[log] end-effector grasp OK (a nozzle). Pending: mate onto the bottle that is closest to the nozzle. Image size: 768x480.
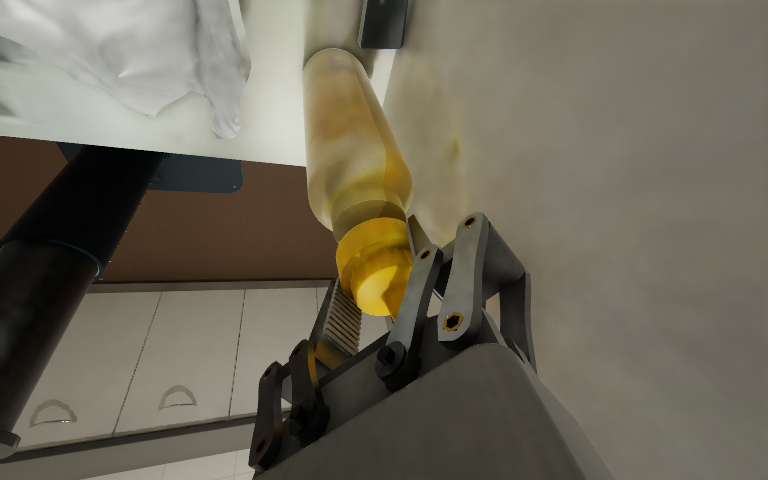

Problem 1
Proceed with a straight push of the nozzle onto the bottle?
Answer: Not yet. Tilt the nozzle's tail end 4° left and 8° away from the camera, pivoting on its leading end. Shift the nozzle 0.12 cm left and 0.38 cm toward the camera. Then push it straight on.
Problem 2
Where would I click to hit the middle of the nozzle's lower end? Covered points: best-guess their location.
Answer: [377, 252]
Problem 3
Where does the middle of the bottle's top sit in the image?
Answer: [370, 228]
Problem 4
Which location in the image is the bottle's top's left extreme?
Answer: [333, 237]
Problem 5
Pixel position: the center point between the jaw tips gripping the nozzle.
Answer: [382, 261]
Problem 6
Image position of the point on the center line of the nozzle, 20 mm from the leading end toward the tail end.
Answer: [386, 274]
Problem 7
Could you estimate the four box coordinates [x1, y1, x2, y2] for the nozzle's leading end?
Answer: [335, 217, 417, 281]
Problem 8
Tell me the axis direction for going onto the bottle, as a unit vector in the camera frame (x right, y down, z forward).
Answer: [-0.20, -0.73, 0.65]
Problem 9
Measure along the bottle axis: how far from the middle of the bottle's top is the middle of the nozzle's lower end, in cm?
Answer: 1.76 cm
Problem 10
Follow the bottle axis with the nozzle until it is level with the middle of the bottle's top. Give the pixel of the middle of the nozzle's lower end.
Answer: [373, 232]
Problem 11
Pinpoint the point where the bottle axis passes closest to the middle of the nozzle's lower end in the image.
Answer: [375, 248]
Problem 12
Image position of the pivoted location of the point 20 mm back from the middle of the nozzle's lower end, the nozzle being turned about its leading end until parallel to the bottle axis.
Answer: [384, 277]
